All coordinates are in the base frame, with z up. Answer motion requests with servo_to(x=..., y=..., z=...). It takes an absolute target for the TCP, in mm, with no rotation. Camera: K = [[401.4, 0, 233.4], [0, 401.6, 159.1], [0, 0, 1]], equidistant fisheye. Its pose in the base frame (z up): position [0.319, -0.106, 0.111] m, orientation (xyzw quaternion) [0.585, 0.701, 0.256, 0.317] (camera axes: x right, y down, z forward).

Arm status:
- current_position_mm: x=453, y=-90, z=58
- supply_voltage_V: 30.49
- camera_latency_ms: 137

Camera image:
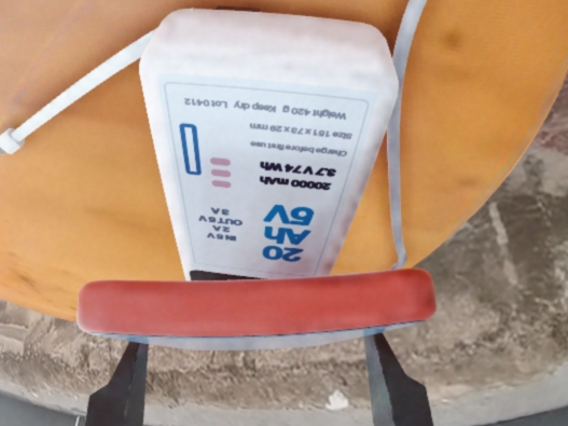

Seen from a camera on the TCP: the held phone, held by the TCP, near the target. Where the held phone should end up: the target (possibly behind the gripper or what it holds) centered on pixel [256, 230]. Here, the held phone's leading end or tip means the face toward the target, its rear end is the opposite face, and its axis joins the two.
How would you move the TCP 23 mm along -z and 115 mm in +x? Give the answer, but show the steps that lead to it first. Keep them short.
Now at x=453, y=-90, z=58
Move by x=115, y=0, z=-23
x: 453 + 115 = 568
y: -90 + 0 = -90
z: 58 - 23 = 35
=> servo_to(x=568, y=-90, z=35)

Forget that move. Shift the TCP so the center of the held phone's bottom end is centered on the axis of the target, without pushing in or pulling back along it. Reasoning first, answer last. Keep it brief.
Now at x=453, y=-90, z=58
Move by x=-21, y=-6, z=0
x: 453 - 21 = 432
y: -90 - 6 = -96
z: 58 + 0 = 58
=> servo_to(x=432, y=-96, z=58)
